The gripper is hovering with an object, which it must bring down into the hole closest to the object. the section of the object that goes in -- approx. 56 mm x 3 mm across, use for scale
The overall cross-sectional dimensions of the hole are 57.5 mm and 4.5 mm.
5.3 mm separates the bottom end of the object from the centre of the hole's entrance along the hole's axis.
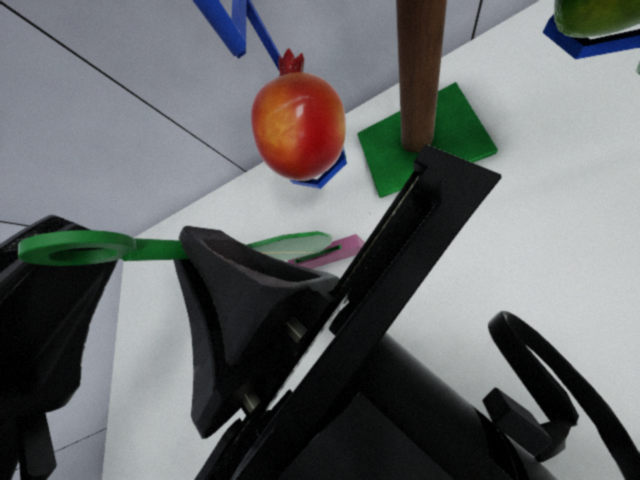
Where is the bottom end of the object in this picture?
(319, 251)
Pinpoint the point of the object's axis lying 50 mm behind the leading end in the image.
(295, 250)
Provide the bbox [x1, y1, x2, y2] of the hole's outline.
[295, 245, 339, 263]
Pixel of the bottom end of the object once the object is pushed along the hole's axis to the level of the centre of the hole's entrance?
(321, 251)
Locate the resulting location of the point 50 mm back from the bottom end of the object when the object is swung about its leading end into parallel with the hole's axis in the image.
(296, 242)
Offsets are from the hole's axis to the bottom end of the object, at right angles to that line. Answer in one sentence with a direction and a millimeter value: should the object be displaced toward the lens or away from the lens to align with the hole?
It should be displaced 4 mm away from the lens.
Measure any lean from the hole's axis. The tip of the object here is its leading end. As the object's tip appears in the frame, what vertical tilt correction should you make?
Tip tilted down
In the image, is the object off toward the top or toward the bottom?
Top
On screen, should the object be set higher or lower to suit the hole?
lower
